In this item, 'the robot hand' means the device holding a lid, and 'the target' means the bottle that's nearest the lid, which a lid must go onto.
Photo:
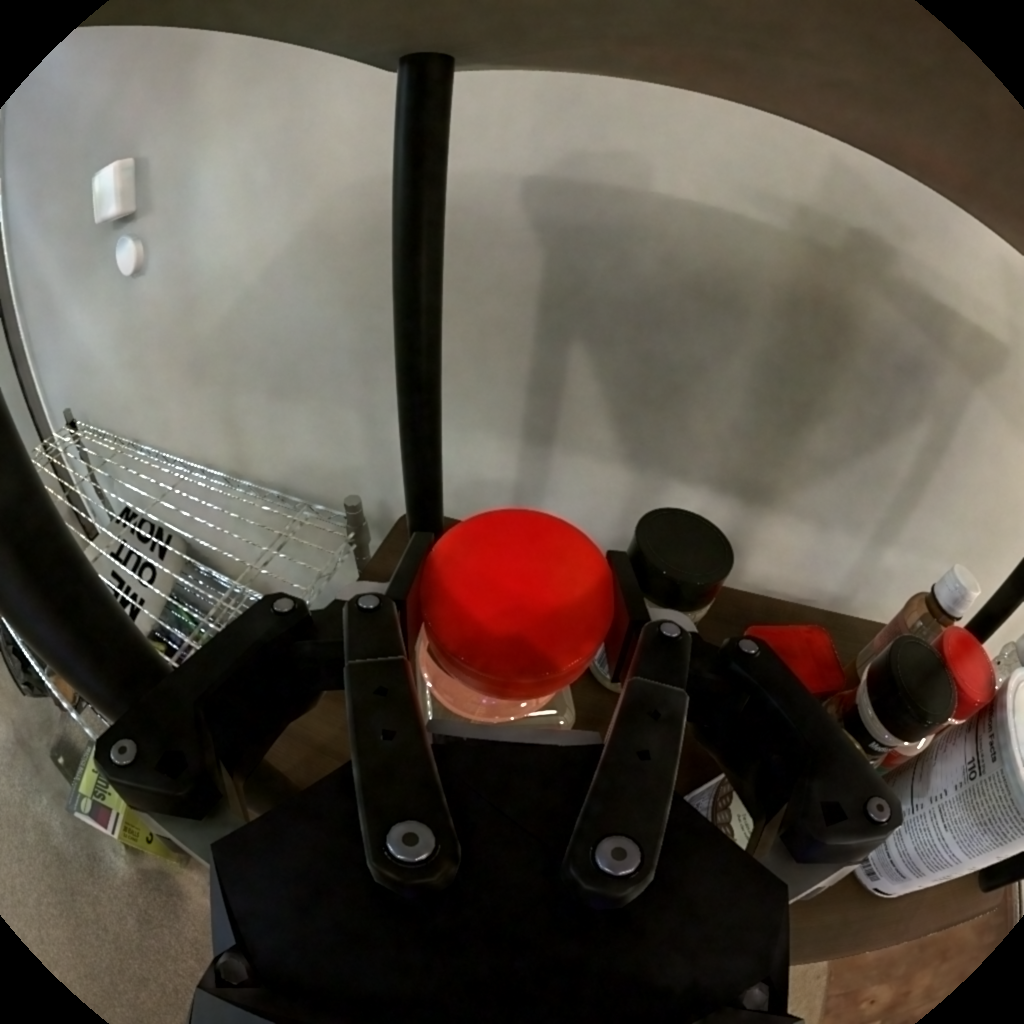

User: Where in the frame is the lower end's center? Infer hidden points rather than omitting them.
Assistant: (514, 615)
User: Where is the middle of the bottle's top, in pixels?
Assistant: (493, 652)
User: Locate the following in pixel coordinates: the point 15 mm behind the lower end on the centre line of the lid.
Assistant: (518, 591)
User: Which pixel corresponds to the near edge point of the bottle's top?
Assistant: (483, 720)
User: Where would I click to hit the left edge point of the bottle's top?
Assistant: (419, 641)
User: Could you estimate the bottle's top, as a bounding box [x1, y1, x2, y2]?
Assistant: [418, 594, 566, 720]
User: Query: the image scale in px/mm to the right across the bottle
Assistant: 2.9
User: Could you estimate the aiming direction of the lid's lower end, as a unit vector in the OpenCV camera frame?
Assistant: [-0.07, 0.64, 0.76]
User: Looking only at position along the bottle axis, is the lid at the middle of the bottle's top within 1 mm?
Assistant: No
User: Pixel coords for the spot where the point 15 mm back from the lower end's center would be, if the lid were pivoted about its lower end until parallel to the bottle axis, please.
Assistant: (519, 584)
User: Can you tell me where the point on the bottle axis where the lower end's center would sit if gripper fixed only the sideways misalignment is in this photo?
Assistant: (497, 612)
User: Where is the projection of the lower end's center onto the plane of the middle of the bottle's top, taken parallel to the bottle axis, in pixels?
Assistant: (508, 655)
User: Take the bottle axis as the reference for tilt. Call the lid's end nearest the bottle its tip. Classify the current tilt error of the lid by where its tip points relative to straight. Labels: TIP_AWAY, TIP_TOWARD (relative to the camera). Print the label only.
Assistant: TIP_AWAY
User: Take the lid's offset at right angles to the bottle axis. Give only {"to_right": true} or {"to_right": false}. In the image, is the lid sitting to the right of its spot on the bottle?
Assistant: {"to_right": true}
